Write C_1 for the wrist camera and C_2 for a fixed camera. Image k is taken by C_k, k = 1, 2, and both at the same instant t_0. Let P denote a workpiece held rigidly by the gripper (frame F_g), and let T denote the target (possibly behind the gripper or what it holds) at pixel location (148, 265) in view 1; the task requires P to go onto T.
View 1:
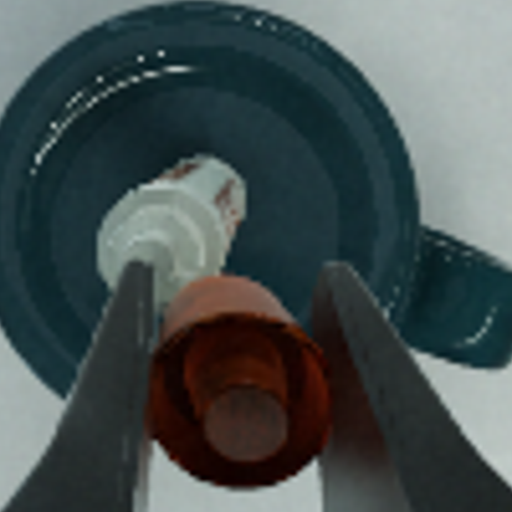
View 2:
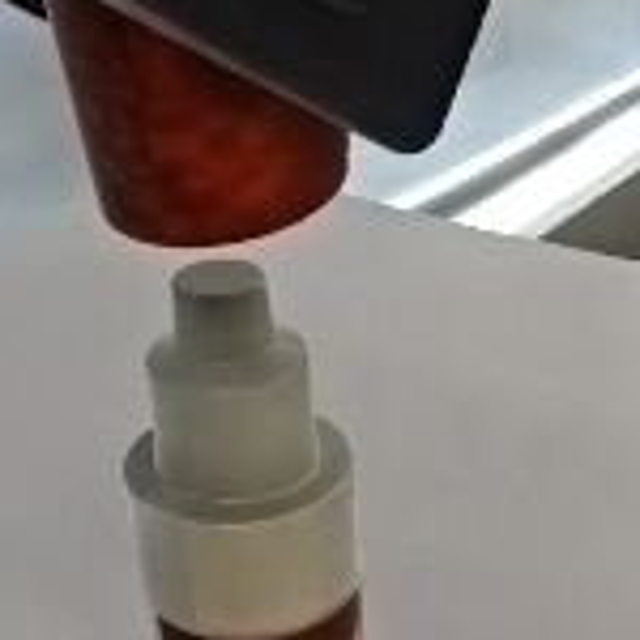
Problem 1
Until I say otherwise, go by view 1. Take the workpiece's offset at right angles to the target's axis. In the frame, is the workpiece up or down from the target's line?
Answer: It's down from the line in the frame.
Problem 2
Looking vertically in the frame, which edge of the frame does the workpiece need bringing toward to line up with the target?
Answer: The top edge
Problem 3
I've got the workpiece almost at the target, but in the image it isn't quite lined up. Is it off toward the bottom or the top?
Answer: bottom
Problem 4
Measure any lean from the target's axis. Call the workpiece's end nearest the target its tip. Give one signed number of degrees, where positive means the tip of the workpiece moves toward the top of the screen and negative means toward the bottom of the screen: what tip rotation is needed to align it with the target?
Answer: -9
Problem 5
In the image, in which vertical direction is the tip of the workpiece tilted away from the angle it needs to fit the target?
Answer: Up
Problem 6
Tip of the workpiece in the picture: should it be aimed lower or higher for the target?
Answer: lower
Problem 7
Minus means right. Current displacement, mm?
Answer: -9.4 mm
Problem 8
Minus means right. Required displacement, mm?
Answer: 9.4 mm
